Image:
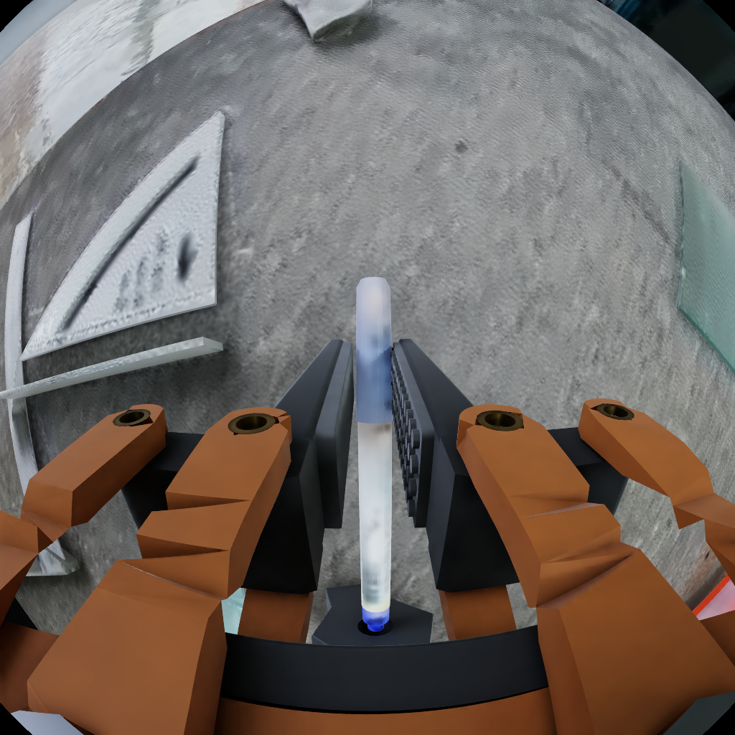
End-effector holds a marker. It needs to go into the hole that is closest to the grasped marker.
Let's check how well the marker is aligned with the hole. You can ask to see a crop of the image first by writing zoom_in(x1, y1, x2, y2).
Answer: zoom_in(290, 540, 430, 680)
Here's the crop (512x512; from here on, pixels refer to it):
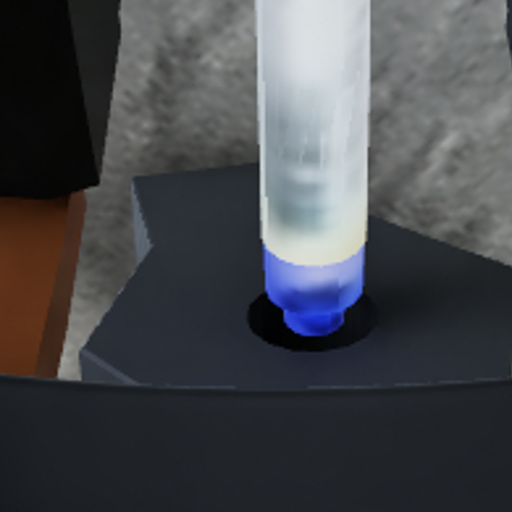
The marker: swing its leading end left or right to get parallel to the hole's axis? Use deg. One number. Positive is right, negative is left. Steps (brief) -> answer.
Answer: Leading end at (314, 316)
30 mm back along its center line: (314, 113)
If it were straight, that would be at (312, 91)
The difference has a component of 1.3 px right
At about 9.9 px/mm, that's 1.3 / 9.9 = 0.1 mm
Its back end leans asin(0.1 / 30) = 0° that way
Answer: 0
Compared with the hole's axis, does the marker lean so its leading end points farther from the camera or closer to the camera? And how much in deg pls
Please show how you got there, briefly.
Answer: Leading end at (314, 316)
30 mm back along its center line: (314, 113)
If it were straight, that would be at (312, 91)
The difference has a component of 18.4 px closer to the camera
At about 4.11 px/mm, that's 18.4 / 4.11 = 4.5 mm
Its back end leans asin(4.5 / 30) = 9° that way, so its leading end points farther from the camera
Answer: 9 degrees farther
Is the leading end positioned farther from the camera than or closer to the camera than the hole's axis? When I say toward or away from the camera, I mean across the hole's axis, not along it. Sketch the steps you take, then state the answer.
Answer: Leading end at (314, 316), hole at (312, 315)
Gap along the axis ≈ 1.5 mm
Pushed straight in, it lands at (314, 327)
Its miss has a component of 11.9 px closer to the camera
Scale that way ≈ 4.82 px/mm
Offset = 11.9 / 4.82 = 2.5 mm
Answer: Closer
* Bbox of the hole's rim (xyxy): [246, 281, 378, 351]
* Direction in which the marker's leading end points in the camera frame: [0.01, 1.00, 0.02]
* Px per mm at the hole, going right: 8.9
